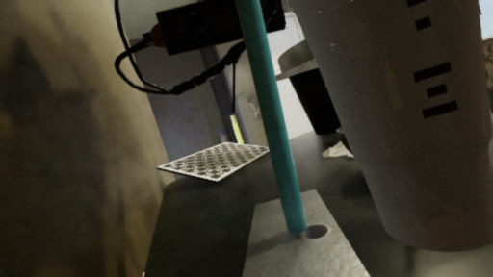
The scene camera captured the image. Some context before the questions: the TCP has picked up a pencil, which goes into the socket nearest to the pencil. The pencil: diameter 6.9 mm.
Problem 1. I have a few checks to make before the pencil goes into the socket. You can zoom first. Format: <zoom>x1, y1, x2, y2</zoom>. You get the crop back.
<zoom>270, 130, 390, 250</zoom>
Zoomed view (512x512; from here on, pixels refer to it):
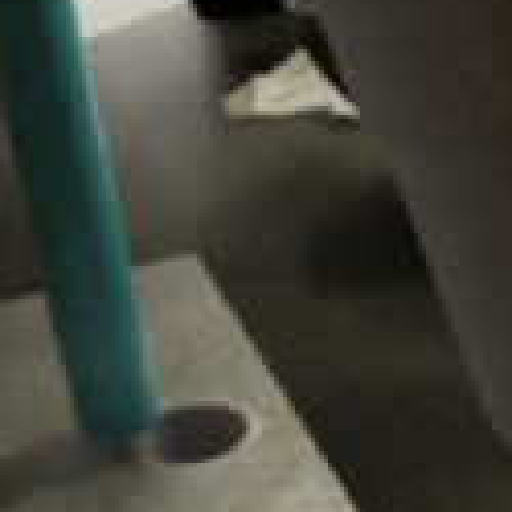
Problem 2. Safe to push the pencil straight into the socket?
No. Swing the pencil's top 5 degrees to the left and 4 degrees further from the camera, pivoting on its bottom. Shift the pencil 5 mm to the right and 2 mm nearer to the camera. Then slide it straight in.
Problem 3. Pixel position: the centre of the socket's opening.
[192, 432]
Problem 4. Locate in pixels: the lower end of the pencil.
[117, 422]
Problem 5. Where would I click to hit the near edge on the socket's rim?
[203, 462]
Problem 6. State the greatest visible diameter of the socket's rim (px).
112
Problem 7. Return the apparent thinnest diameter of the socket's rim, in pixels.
59
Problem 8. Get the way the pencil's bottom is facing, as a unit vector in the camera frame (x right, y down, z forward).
[0.23, 0.96, 0.14]
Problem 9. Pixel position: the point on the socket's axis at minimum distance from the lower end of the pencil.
[187, 416]
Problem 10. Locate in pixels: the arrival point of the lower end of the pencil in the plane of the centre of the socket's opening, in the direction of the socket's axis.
[122, 437]
